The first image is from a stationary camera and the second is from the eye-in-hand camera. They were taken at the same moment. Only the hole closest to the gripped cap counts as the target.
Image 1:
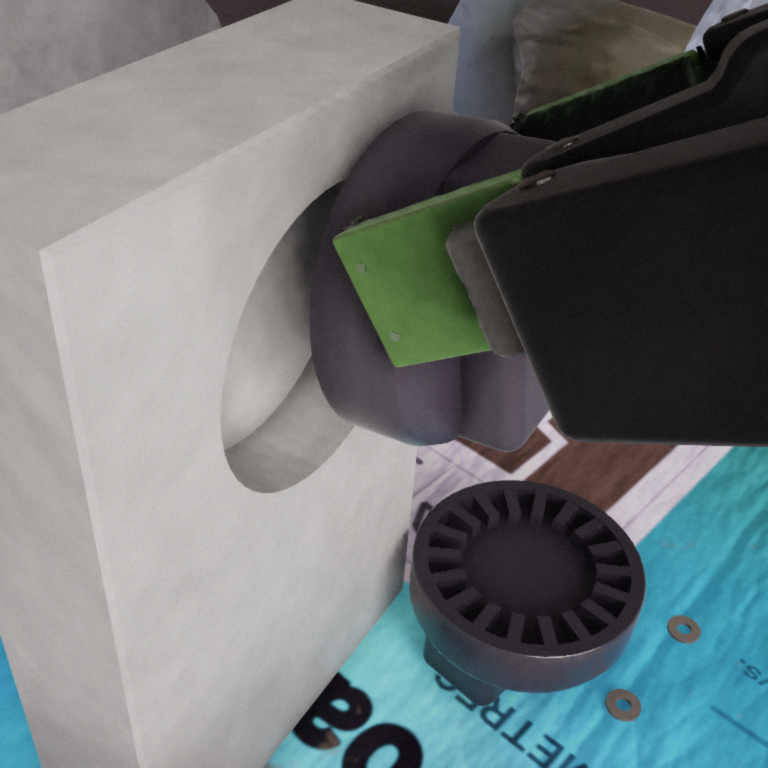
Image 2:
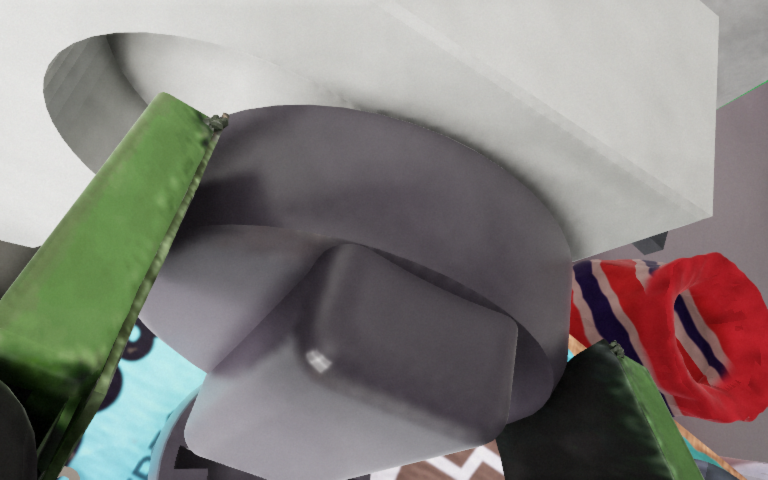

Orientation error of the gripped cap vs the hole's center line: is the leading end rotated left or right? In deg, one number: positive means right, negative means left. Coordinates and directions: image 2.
0
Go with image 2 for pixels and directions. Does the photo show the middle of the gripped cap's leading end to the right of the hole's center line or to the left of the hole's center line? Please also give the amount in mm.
19 mm right
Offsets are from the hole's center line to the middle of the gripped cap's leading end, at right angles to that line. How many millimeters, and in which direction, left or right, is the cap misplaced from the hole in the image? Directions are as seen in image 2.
19 mm, right
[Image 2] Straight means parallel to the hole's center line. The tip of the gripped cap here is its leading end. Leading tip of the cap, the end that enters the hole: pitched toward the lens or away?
Away
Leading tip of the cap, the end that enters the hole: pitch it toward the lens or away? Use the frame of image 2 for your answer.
Toward the lens
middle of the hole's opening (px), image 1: (328, 339)
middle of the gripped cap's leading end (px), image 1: (404, 273)
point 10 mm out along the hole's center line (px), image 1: (373, 357)
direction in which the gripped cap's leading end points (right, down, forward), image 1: [-0.83, -0.27, 0.48]
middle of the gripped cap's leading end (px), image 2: (361, 256)
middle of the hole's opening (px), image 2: (250, 188)
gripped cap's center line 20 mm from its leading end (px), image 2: (325, 378)
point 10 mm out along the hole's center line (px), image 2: (227, 244)
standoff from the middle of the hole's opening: 5 mm
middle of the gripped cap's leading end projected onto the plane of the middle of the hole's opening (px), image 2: (370, 225)
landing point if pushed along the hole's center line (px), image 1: (381, 265)
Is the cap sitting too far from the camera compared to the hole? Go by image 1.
Yes
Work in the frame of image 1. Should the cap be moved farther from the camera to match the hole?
No
